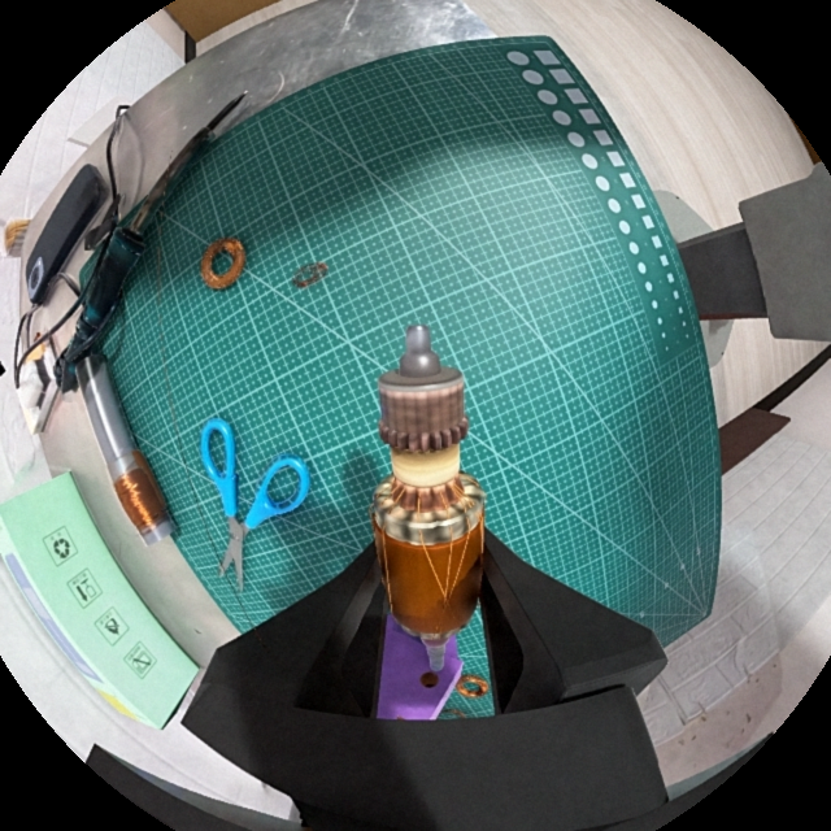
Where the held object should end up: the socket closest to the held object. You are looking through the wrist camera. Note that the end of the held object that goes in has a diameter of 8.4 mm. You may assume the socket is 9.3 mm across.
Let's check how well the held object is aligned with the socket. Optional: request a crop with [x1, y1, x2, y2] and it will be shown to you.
[360, 600, 490, 730]
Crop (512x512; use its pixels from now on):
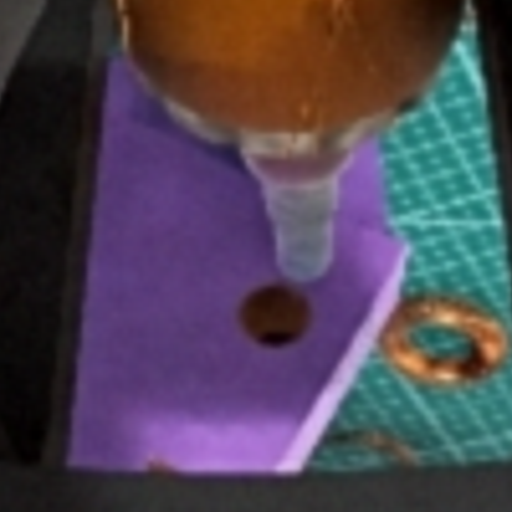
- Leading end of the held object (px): [304, 262]
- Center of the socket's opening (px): [275, 314]
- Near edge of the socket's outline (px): [276, 344]
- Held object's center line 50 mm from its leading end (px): [294, 51]

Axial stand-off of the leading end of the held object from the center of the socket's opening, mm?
Unclear at this size: probably 7 to 28 mm. A closer look would settle it.
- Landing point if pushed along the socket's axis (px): [304, 310]
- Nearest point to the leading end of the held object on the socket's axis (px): [271, 267]

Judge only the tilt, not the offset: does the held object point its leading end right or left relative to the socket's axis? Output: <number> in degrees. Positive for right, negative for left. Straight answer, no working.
+1

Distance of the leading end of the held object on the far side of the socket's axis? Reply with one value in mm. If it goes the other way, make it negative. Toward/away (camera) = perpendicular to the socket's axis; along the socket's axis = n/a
+0.5

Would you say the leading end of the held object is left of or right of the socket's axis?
Right

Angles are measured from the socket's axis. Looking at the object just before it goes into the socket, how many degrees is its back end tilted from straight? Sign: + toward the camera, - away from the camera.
-8°

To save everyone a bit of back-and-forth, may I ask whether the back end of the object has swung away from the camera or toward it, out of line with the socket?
Away
